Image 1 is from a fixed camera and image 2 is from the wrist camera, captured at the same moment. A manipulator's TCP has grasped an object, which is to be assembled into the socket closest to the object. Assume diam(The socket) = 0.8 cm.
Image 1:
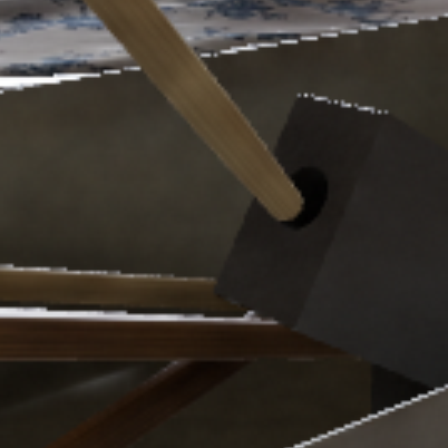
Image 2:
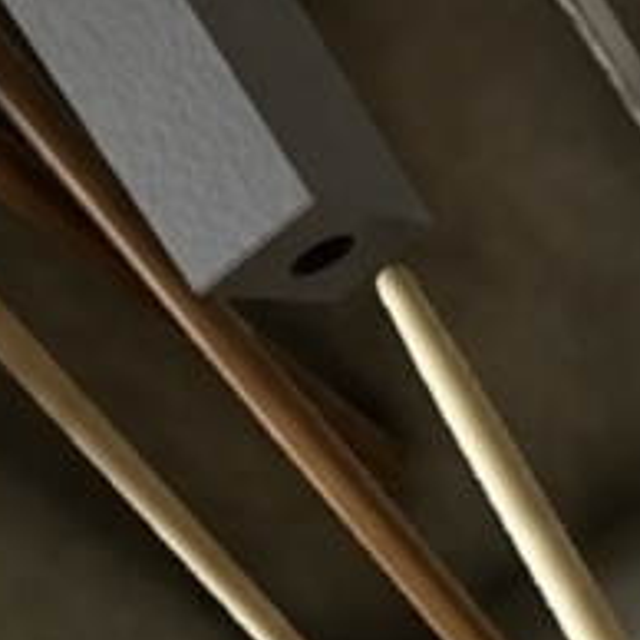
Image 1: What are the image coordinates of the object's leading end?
[290, 209]

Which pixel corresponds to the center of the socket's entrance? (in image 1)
[301, 197]

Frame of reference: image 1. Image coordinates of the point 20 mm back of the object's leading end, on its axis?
[197, 96]

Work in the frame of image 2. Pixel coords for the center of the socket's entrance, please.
[322, 255]

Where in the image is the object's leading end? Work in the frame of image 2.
[390, 274]

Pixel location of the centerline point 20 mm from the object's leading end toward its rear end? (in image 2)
[477, 427]

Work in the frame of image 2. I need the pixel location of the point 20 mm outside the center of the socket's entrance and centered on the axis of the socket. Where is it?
[428, 421]

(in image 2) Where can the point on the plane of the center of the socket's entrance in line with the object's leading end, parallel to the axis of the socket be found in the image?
[364, 233]

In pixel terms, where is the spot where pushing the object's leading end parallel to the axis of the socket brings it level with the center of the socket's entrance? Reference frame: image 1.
[319, 224]

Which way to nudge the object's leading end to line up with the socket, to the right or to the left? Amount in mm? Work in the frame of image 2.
Left, 5.1 mm

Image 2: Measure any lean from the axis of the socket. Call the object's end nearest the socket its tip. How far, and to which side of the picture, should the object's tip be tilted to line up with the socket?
2.5° to the left

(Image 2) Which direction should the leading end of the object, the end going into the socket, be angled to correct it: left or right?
left

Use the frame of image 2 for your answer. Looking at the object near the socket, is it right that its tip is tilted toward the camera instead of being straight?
No

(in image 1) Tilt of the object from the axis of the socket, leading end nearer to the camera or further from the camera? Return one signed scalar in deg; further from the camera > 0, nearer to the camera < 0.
2.6

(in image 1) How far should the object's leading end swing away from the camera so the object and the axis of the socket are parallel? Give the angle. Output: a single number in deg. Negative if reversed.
-2.6

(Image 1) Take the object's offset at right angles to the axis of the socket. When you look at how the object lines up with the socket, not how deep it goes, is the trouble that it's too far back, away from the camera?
No
